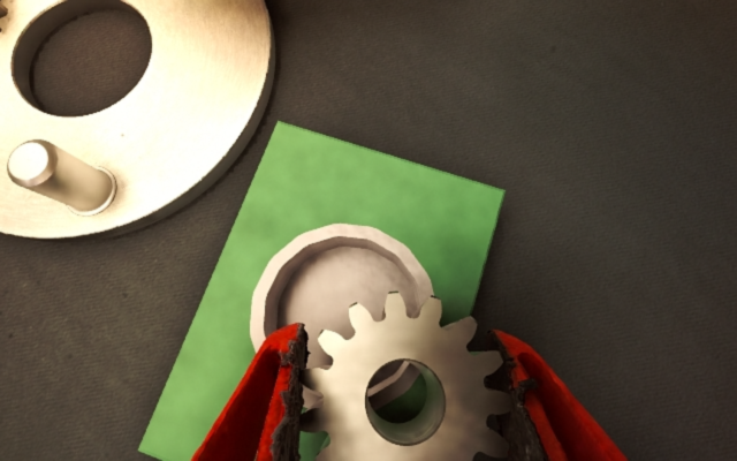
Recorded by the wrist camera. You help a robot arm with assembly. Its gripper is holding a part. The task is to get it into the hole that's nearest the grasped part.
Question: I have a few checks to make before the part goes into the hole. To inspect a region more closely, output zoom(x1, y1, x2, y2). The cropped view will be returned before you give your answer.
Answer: zoom(190, 41, 610, 461)
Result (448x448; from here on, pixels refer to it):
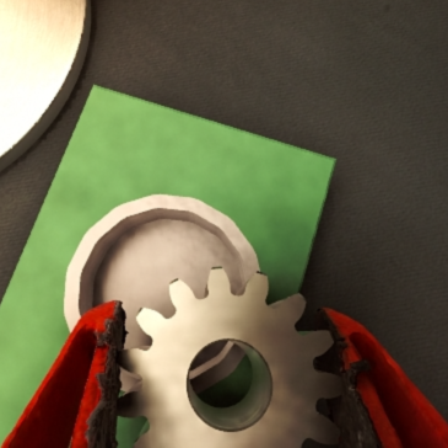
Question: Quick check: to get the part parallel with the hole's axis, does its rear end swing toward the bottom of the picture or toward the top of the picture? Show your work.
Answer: Leading end at [220, 372]
20 mm back along its center line: [227, 381]
If it were straight, that would be at [225, 388]
The difference has a component of 6.9 px toward the top of the picture
At about 5.59 px/mm, that's 6.9 / 5.59 = 1.2 mm
Its rear end leans asin(1.2 / 20) = 3° that way, so its leading end points toward the bottom of the picture
Answer: down
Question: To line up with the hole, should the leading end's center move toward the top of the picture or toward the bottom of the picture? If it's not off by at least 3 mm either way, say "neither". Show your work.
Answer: Leading end at [220, 372], hole at [163, 291]
Gap along the axis ≈ 4.0 mm
Pushed straight in, it lands at [219, 370]
Its miss has a component of 78.7 px toward the bottom of the picture
Scale that way ≈ 4.18 px/mm
Offset = 78.7 / 4.18 = 18.8 mm
Answer: up
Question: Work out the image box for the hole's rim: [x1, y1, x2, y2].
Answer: [79, 208, 249, 383]
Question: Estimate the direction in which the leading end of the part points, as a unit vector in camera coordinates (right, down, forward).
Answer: [0.00, 0.29, 0.96]
